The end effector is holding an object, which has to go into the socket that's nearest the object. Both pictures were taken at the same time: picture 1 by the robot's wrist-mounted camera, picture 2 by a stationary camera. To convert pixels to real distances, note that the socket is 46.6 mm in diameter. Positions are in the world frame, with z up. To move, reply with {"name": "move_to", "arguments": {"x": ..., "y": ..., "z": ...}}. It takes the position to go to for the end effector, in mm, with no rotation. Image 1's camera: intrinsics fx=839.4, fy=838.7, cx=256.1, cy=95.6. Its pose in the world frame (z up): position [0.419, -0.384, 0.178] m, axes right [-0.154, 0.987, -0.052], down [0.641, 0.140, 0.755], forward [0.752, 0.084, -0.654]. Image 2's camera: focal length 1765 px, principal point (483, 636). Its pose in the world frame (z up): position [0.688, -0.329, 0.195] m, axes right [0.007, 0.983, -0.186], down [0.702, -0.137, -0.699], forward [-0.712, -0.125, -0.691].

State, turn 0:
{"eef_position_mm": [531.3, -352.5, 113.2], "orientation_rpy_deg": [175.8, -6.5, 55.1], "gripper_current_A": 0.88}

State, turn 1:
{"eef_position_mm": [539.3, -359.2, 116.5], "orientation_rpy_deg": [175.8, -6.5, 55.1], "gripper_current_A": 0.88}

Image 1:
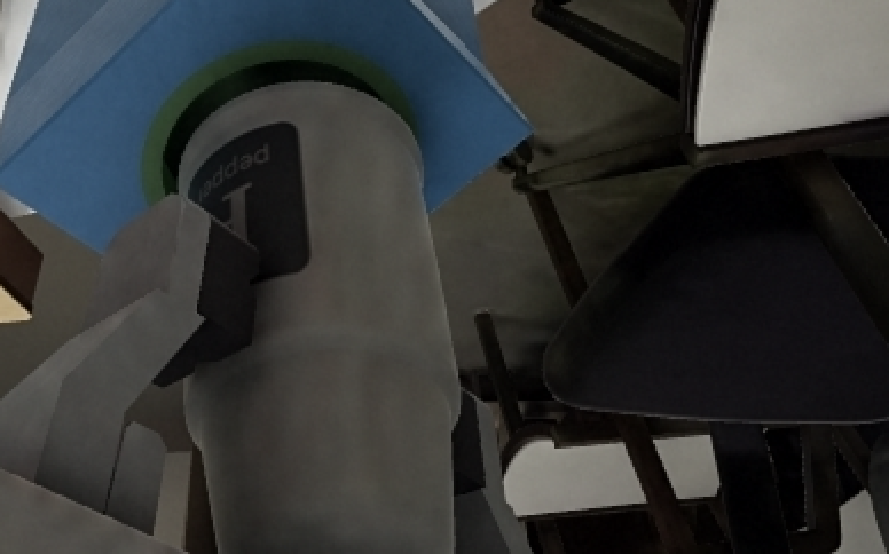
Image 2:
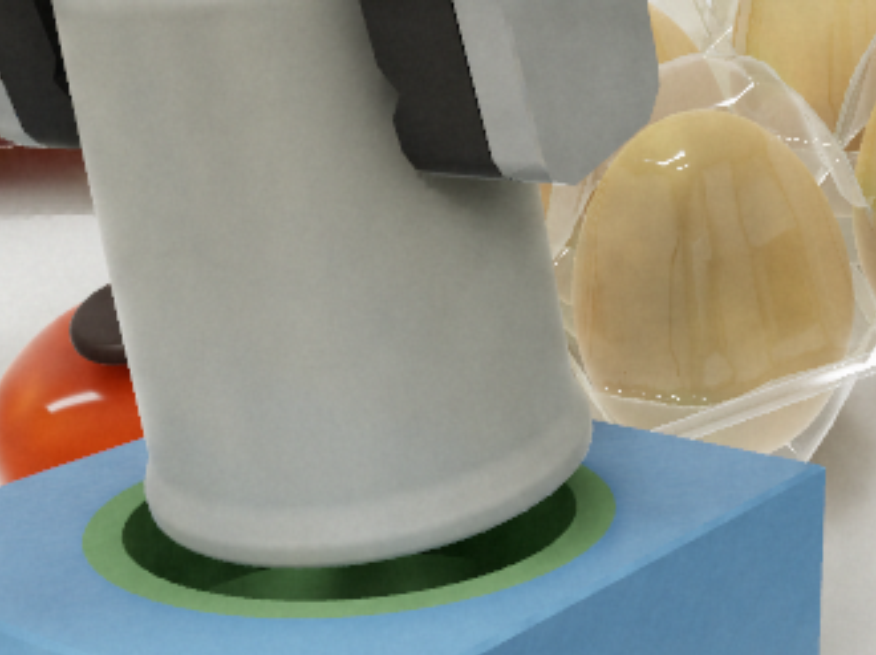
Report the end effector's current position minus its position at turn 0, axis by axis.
[8.0, -6.7, 3.3]
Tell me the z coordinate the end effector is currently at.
116.5
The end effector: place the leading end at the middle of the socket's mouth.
{"name": "move_to", "arguments": {"x": 541.8, "y": -362.3, "z": 112.3}}
